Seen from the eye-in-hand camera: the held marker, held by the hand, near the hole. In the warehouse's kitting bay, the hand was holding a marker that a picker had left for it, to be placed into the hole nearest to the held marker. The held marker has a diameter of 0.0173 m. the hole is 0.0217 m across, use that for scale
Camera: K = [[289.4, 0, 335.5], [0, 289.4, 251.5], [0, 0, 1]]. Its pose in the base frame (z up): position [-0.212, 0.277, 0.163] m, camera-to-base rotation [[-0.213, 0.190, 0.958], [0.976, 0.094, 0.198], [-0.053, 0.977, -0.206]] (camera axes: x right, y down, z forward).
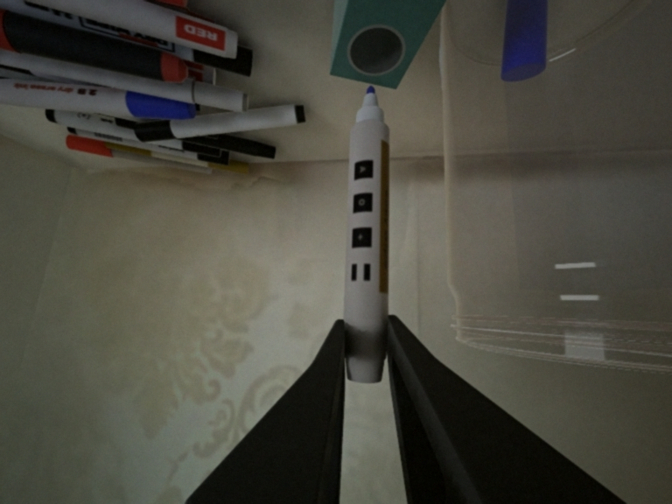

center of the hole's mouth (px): [375, 52]
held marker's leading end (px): [370, 86]
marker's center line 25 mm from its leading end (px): [369, 135]
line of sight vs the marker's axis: 48 degrees
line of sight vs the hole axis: 44 degrees
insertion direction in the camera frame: [0.05, -0.98, 0.21]
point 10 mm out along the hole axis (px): [375, 72]
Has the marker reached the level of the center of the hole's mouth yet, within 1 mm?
no
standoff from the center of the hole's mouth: 6 mm
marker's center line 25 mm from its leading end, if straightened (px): [369, 135]
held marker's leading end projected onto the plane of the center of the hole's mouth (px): [371, 75]
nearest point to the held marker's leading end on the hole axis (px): [375, 63]
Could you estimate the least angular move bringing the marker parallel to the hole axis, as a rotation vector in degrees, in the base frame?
[0, 0, 0]
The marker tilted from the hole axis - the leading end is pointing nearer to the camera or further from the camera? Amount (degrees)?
0 degrees
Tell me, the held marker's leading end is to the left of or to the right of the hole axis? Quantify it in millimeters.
2 mm left
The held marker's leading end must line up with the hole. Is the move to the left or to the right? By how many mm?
2 mm right
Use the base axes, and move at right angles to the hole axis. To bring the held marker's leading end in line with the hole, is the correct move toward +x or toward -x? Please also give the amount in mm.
12 mm -x
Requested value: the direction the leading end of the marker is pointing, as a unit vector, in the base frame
[0.00, -0.01, -1.00]
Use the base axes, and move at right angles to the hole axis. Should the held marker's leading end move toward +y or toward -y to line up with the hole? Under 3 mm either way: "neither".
neither
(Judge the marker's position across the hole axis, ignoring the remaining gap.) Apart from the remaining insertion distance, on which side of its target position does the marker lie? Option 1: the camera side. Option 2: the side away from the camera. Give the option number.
2
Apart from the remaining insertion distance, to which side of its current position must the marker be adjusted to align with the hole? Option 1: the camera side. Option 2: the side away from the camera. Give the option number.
1
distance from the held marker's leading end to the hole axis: 12 mm
